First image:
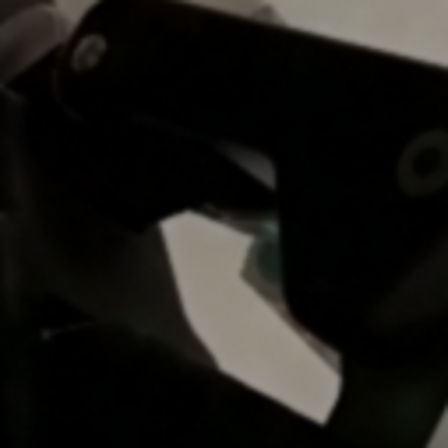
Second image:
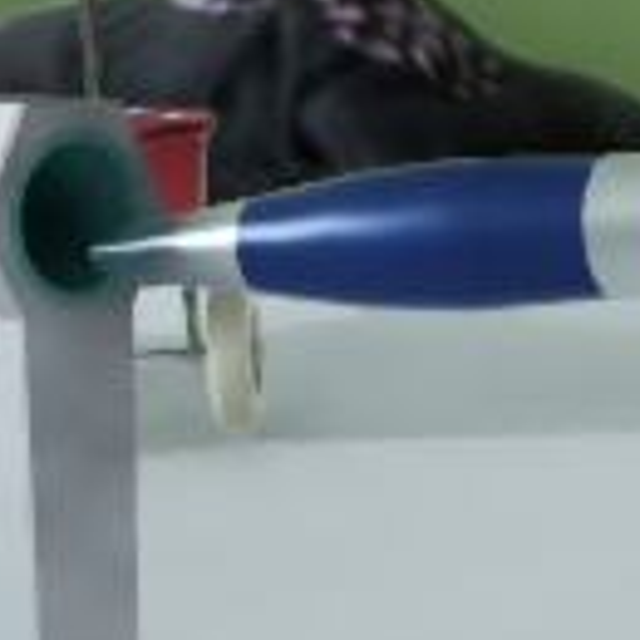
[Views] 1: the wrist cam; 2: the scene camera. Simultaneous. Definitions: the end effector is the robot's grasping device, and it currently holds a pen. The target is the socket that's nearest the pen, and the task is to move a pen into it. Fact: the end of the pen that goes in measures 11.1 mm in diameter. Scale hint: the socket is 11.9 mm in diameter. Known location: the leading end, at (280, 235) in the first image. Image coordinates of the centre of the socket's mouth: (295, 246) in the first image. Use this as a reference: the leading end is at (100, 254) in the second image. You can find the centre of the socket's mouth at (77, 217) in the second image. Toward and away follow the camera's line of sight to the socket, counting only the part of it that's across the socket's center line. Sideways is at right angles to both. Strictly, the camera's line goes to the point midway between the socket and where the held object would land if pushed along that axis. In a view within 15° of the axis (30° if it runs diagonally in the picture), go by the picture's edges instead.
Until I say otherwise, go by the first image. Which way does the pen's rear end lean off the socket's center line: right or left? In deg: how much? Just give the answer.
10° left

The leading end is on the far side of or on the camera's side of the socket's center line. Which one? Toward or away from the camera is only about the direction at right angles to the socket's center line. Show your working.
The first image: leading end at (280, 235), socket at (295, 246)
The second image: leading end at (100, 254), socket at (77, 217)
Let g be the gap along the axis, d the offset away from the first image's camera, and s the offset to the right in the first image
s ≈ -0.5 mm
In the first image it looks 2.8 mm out along the axis: 0.72 g + 0.7 d = 2.8
In the second image it looks 2.8 mm across the axis (down is positive): 0.86 d + 0.51 s = 2.8
Solving: g = 0.4 mm, d = 3.6 mm
=> Far side

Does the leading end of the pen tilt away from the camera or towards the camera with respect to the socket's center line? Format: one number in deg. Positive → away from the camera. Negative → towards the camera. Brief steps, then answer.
If it were straight, the pen would be seen about 46° from end-on
It's seen about 45° from end-on
Its rear end leans 46 - 45 = 1° towards the camera, so its leading end points away from the camera
=> 1
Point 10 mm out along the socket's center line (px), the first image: (262, 212)
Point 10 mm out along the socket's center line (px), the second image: (174, 225)
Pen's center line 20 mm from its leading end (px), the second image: (319, 243)
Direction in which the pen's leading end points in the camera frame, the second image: [-0.94, 0.02, 0.35]
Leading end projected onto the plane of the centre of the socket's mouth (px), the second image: (96, 254)
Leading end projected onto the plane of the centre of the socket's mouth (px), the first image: (281, 237)
